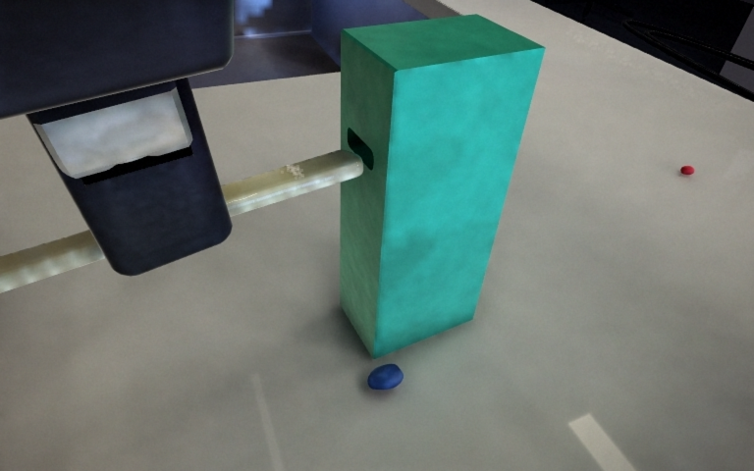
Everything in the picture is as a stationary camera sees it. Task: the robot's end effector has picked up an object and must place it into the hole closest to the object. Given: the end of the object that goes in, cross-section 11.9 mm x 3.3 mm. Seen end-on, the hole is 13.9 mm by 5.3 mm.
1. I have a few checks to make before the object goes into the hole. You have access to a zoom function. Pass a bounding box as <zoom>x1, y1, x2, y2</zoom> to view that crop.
<zoom>160, 10, 420, 270</zoom>
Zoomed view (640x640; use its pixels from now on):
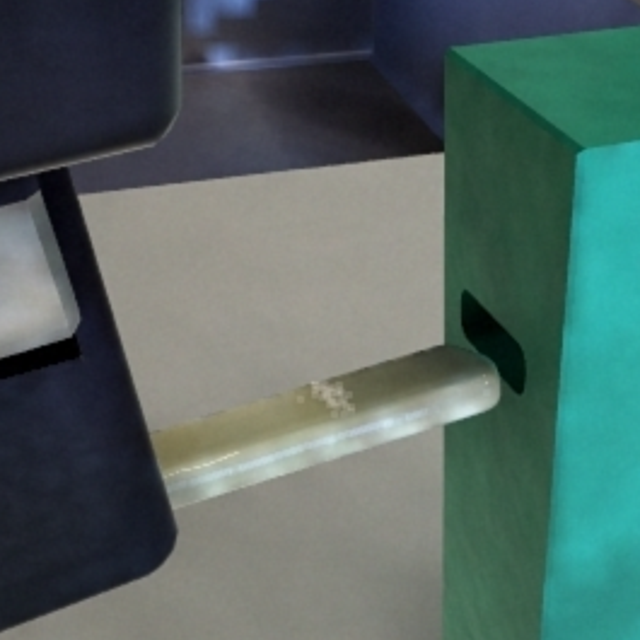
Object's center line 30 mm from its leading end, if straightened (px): [167, 440]
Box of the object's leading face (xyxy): [466, 342, 515, 393]
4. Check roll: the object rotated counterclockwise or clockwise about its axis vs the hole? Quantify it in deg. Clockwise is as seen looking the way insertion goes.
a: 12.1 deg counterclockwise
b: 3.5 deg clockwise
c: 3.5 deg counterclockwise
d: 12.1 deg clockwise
a
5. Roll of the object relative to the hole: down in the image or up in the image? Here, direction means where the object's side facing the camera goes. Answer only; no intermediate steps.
Up
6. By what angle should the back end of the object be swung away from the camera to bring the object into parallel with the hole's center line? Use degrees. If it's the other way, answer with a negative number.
-0.9
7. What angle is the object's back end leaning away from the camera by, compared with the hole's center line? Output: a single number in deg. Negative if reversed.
+0.9
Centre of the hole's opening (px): [491, 341]
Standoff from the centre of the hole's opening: 1 mm
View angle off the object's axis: 68.2 deg
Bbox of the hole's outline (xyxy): [460, 290, 525, 394]
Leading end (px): [490, 367]
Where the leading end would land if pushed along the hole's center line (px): [502, 364]
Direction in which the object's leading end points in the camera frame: [0.87, -0.33, 0.36]
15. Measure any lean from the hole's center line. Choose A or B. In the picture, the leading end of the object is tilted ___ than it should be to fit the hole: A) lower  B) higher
B
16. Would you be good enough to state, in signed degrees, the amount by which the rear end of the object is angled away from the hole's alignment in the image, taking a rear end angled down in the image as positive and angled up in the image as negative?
+4.0°
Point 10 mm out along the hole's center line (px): [393, 362]
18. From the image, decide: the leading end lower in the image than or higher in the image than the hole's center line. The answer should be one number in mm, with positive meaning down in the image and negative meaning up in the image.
+2
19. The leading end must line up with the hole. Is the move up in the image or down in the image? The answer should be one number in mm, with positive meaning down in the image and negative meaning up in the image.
-2
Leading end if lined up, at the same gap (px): [479, 344]
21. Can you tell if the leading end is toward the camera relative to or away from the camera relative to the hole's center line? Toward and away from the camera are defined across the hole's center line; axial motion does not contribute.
Toward
